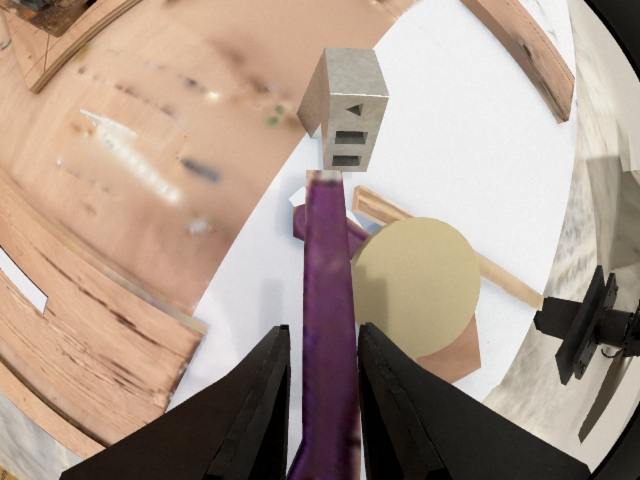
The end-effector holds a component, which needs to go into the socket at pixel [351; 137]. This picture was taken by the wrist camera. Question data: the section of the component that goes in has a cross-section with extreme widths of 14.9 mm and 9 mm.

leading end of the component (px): (324, 174)
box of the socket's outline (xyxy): [334, 131, 368, 144]
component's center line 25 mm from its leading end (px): (325, 234)
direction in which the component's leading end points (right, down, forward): [-0.02, -0.96, 0.26]
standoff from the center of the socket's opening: 30.9 mm
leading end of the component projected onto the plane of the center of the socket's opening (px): (320, 120)
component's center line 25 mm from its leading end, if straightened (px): (327, 232)
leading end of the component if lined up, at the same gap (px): (357, 190)

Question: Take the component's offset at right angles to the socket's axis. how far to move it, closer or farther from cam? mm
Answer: farther, 14.7 mm

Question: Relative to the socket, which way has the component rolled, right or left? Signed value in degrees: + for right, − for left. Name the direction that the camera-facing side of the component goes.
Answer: -3

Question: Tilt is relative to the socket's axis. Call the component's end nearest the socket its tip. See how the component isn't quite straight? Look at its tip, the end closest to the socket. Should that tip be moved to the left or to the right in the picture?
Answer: Left

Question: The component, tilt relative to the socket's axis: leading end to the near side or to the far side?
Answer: near side

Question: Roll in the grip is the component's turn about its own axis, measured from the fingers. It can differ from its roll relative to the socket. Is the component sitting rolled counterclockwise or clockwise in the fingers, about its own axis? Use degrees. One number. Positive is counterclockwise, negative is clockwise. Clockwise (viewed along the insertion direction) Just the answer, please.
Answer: 0
